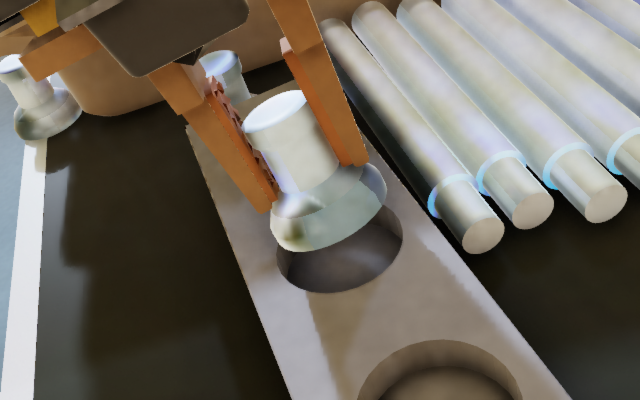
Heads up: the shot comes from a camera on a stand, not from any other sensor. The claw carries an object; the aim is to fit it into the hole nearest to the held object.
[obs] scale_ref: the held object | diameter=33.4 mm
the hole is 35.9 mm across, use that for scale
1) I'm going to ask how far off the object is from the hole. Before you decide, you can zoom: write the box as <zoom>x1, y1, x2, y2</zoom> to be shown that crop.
<zoom>150, 120, 430, 400</zoom>
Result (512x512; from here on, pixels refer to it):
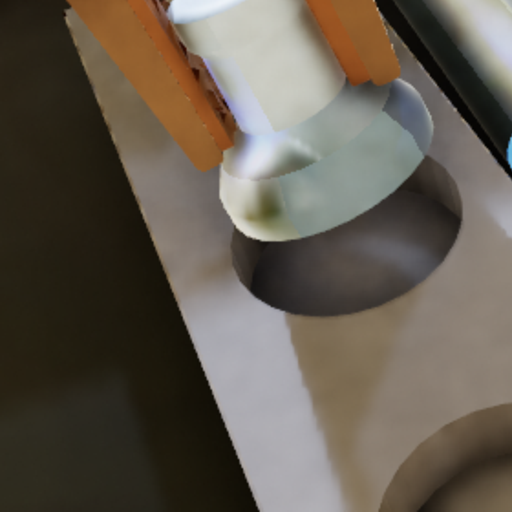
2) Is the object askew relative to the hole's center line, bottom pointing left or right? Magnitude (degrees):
10° right
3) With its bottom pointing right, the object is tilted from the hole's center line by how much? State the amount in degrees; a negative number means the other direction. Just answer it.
10
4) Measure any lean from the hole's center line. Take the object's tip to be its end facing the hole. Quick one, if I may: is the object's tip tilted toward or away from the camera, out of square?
Toward
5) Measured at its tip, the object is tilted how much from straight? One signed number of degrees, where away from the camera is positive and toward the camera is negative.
-13°
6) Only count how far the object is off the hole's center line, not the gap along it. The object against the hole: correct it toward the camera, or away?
toward the camera
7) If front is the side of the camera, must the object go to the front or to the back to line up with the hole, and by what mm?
To the front, 4.8 mm.
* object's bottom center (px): (330, 166)
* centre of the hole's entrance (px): (344, 224)
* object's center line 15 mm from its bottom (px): (286, 87)
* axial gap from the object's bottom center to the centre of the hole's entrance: 7.7 mm
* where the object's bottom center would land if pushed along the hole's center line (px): (342, 202)
